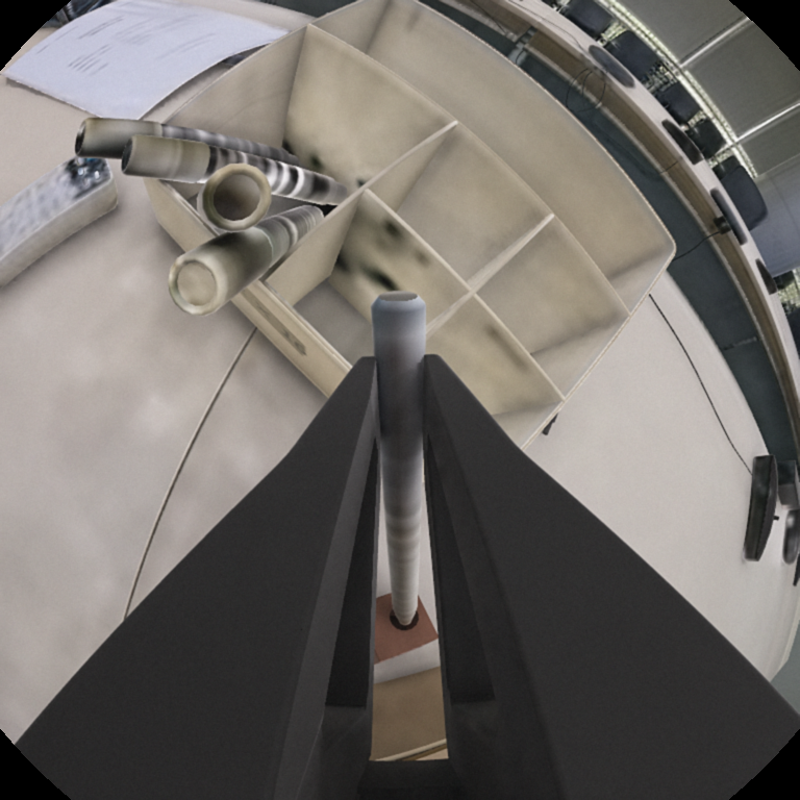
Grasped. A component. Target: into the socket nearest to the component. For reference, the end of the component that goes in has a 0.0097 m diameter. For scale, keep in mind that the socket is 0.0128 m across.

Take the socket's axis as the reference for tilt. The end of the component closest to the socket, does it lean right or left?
It leans right.

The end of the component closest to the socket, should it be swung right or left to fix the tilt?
It should be swung left.

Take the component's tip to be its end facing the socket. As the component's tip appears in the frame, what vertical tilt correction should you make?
Tip tilted up

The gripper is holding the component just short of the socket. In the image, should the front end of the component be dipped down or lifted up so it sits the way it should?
up

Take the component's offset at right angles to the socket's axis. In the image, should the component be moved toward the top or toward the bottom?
Top
